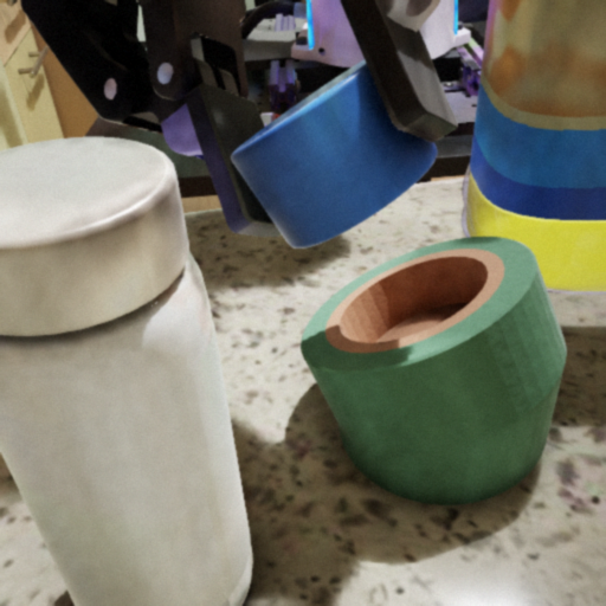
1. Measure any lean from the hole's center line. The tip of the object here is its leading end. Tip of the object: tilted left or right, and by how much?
Right by 8°
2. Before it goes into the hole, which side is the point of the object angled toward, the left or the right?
It's angled toward the right.
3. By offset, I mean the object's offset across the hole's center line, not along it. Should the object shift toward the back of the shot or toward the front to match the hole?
Toward the back
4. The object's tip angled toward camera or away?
toward
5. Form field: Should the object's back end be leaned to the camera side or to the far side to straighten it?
The back end should be leaned 2° to the camera side.
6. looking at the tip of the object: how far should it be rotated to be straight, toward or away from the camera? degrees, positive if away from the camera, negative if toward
+2°
